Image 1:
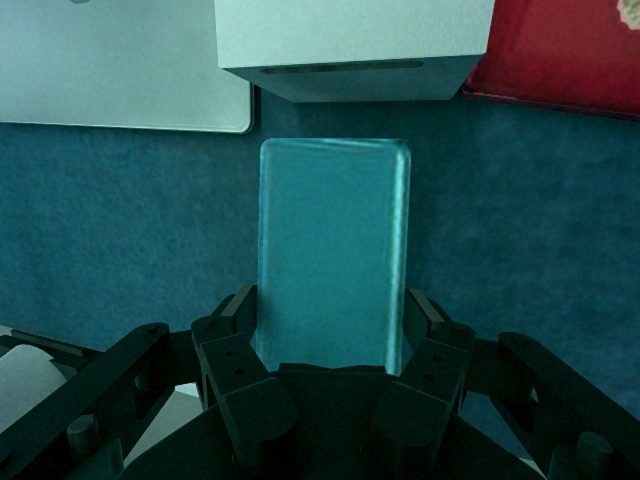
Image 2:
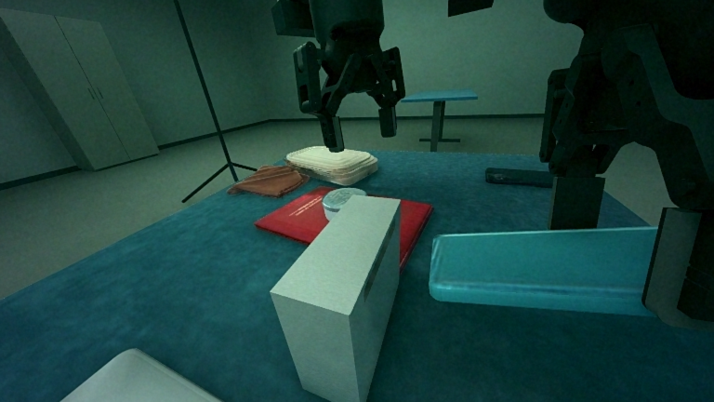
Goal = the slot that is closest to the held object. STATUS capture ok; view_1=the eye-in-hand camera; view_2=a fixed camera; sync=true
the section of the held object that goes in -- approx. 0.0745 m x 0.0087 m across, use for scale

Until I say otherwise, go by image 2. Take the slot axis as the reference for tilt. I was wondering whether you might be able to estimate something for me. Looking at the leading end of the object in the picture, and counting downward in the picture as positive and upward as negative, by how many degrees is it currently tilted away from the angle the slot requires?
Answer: +12.0°
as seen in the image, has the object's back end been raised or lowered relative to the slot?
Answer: it's been raised.
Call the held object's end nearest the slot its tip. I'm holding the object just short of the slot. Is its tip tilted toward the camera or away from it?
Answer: Away from the camera.
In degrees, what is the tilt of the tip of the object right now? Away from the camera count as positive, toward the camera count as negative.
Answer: +3.4°
